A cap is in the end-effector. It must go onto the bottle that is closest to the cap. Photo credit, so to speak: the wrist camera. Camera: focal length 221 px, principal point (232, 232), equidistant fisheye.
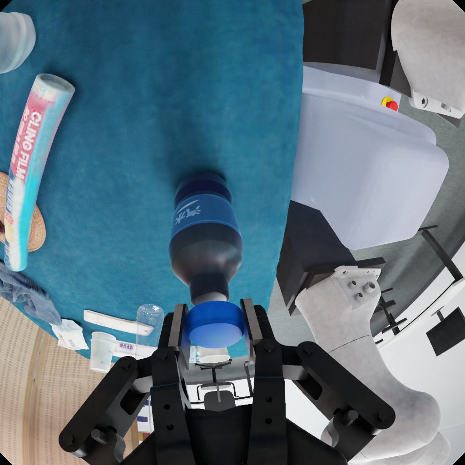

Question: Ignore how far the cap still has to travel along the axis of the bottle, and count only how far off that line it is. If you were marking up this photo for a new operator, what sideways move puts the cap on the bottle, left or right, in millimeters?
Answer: Left, 2 mm

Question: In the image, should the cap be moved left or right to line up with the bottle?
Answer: Left

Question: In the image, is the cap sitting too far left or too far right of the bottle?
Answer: Right

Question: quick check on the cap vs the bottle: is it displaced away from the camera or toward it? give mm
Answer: toward the camera, 9 mm

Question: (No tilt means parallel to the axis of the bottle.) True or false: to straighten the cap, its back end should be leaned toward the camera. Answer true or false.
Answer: false

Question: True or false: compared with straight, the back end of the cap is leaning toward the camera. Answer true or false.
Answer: true

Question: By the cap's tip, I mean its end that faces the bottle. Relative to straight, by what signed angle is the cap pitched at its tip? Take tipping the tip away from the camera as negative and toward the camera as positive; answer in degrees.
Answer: -11°
